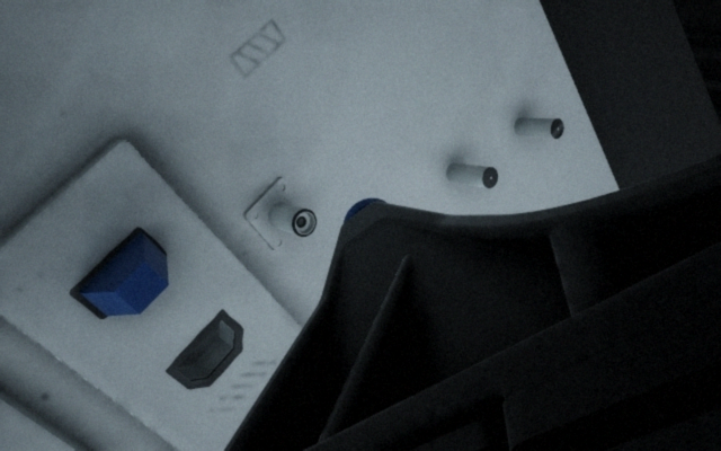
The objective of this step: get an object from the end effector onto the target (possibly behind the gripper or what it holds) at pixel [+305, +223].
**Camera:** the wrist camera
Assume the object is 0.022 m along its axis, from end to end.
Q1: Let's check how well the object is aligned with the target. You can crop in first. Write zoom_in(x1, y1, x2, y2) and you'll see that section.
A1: zoom_in(260, 140, 430, 310)
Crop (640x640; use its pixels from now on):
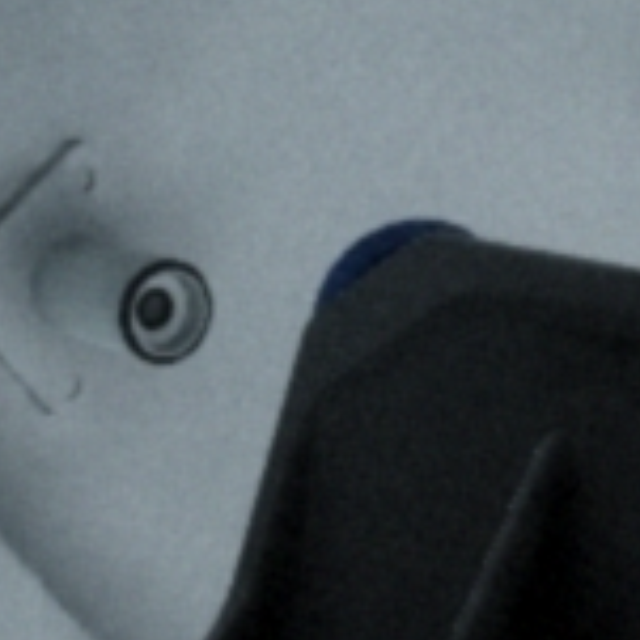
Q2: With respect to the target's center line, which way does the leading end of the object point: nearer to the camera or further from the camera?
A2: Further
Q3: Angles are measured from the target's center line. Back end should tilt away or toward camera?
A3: away
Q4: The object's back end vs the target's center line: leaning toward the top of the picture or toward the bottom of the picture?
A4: Down
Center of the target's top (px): [169, 313]
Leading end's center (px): [408, 313]
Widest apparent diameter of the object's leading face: 207 px
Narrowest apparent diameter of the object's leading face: 179 px
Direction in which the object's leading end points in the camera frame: [-0.30, -0.38, 0.87]
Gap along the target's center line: 28.5 mm
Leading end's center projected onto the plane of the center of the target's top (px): [193, 253]
